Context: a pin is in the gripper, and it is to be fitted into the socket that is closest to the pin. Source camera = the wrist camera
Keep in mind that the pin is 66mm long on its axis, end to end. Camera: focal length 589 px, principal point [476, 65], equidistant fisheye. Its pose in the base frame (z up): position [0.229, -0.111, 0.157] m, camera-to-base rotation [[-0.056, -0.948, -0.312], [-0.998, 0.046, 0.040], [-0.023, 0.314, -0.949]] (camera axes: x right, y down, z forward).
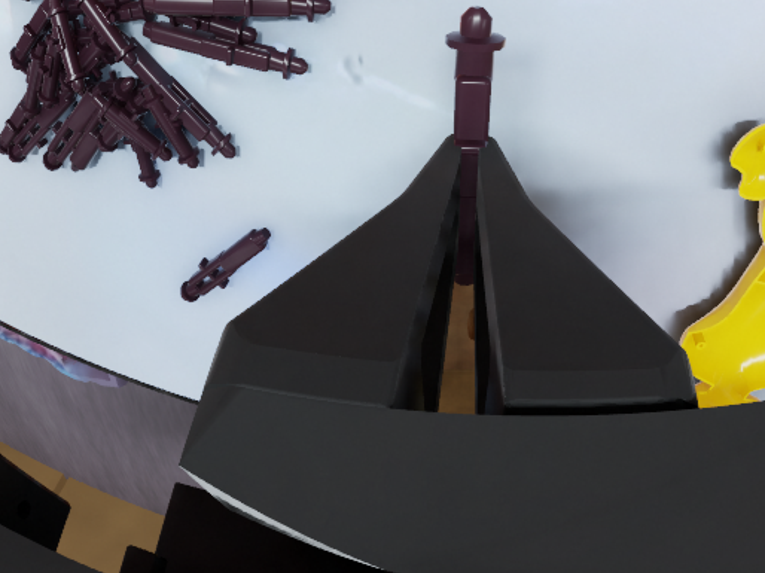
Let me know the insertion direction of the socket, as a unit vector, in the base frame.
[-1.00, 0.00, 0.00]
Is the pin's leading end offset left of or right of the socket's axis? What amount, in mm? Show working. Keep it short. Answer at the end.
Leading end at [465, 279], socket at [487, 323]
Gap along the axis ≈ 14.9 mm
Pushed straight in, it lands at [469, 323]
Its miss has a component of 18.7 px left
Scale that way ≈ 3.96 px/mm
Offset = 18.7 / 3.96 = 4.7 mm
Answer: 4.7 mm left
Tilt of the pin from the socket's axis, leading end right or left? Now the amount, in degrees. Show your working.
Leading end at [465, 279]
50 mm back along its center line: [473, 84]
If it were straight, that would be at [449, 83]
The difference has a component of 24.2 px right
At about 4.97 px/mm, that's 24.2 / 4.97 = 4.9 mm
Its back end leans asin(4.9 / 50) = 6° that way, so its leading end points left
Answer: 6 degrees left
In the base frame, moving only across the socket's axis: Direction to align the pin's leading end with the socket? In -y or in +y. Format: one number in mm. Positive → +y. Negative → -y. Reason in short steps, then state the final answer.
Move right ≈ 4.7 mm, along [0.00, -1.00, -0.07]
Move away from the camera ≈ -0.3 mm, along [0.00, 0.07, -1.00]
y: 4.7 × -1.0 + -0.3 × 0.07 = -4.7 mm
Answer: -4.7
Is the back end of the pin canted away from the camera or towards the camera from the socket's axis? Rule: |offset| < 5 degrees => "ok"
ok
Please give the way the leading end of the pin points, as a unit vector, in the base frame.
[-1.00, 0.10, -0.01]
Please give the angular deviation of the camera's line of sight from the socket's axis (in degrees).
47
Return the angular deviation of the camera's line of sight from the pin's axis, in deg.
50
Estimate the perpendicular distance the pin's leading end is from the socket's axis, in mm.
4.7
